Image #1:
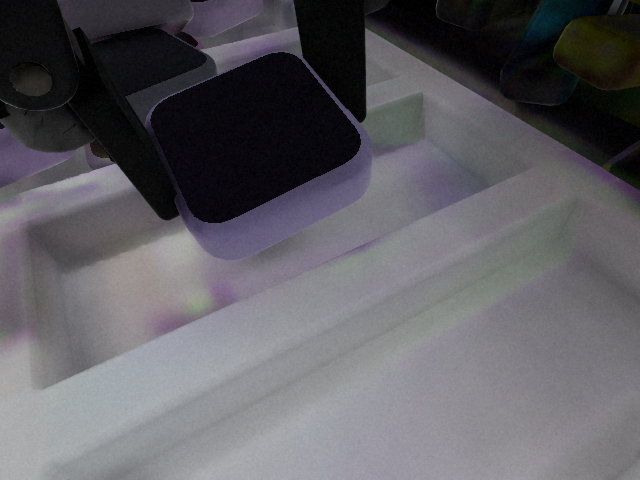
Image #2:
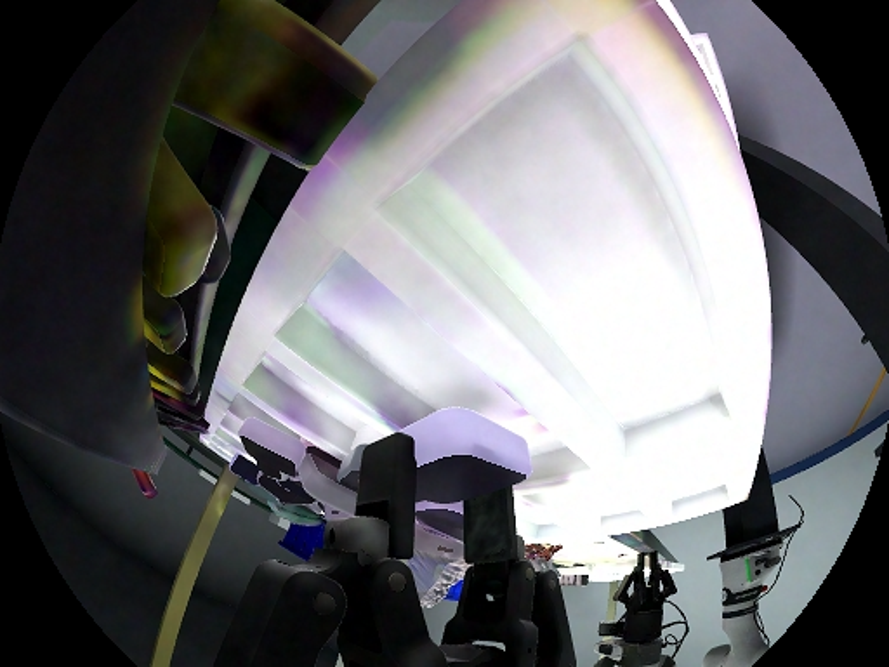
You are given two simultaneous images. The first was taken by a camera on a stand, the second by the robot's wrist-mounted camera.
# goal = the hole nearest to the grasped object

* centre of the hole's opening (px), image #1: [293, 194]
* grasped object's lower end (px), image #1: [264, 167]
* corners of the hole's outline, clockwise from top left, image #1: [23, 227], [424, 94], [536, 165], [36, 391]
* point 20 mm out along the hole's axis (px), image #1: [286, 133]
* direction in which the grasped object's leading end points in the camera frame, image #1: [0.09, 0.46, 0.88]
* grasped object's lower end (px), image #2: [448, 445]
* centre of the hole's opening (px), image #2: [455, 419]
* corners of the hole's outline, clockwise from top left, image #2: [339, 246], [594, 471], [505, 486], [274, 332]
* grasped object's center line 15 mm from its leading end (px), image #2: [451, 483]
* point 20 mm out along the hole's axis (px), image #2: [443, 469]
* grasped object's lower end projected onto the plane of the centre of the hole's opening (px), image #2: [453, 428]
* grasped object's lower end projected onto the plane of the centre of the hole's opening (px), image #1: [267, 188]
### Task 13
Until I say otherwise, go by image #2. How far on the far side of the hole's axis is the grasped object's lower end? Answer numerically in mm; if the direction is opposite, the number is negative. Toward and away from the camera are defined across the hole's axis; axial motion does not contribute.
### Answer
8.0
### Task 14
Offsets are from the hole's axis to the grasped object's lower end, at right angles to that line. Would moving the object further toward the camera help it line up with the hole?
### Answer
Yes
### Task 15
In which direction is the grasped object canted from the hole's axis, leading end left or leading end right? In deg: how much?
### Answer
left, 16 deg
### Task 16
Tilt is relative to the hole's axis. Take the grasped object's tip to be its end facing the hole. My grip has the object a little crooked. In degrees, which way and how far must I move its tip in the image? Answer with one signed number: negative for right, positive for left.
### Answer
-16°
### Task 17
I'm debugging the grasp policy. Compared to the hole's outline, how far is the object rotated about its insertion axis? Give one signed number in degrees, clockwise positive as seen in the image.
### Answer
2°
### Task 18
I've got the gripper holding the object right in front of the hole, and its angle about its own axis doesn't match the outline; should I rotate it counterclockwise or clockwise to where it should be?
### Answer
Rotate it 2° counterclockwise.
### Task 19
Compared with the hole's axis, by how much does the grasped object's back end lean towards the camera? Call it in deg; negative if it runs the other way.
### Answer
2
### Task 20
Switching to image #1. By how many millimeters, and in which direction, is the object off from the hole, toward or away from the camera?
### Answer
4.0 mm away from the camera
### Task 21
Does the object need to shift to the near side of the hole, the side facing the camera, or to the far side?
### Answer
near
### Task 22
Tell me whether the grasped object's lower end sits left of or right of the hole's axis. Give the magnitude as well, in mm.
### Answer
left, 6.9 mm
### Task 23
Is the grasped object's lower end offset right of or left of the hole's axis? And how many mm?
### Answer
left, 6.9 mm
